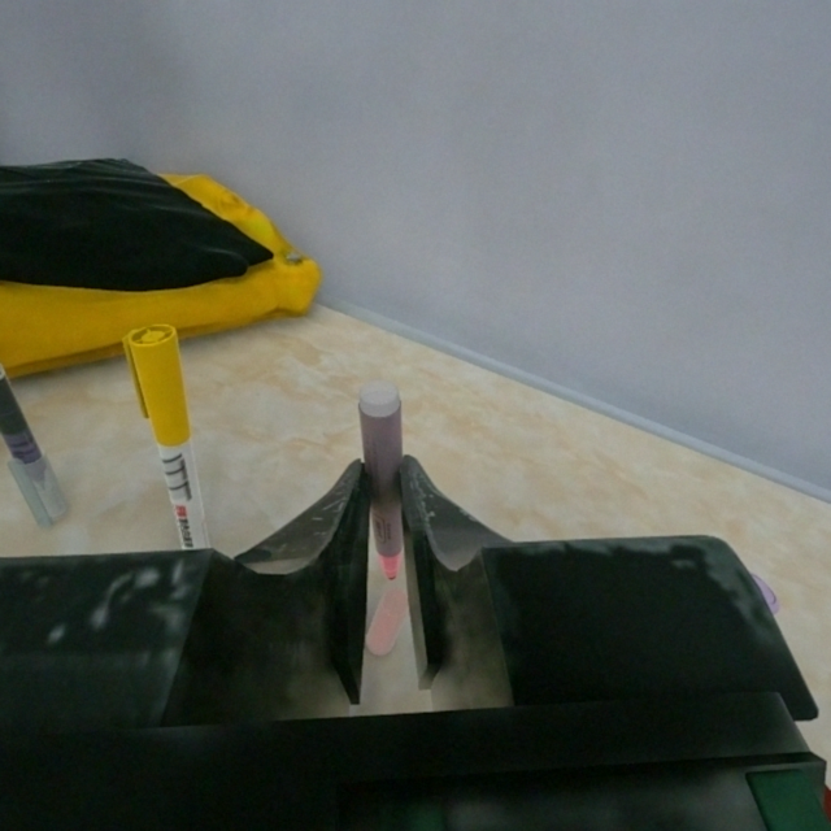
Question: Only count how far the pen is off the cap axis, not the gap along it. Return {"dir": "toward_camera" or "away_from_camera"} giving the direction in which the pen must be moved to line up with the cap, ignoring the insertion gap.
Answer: {"dir": "toward_camera"}
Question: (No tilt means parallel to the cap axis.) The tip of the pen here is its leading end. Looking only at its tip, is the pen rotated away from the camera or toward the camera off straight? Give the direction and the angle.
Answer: Away from the camera, 5°
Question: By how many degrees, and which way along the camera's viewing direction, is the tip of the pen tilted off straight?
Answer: 5° away from the camera
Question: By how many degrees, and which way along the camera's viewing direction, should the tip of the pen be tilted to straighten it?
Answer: 5° toward the camera
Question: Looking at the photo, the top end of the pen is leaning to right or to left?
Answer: left
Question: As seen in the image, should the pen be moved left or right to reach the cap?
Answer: Right
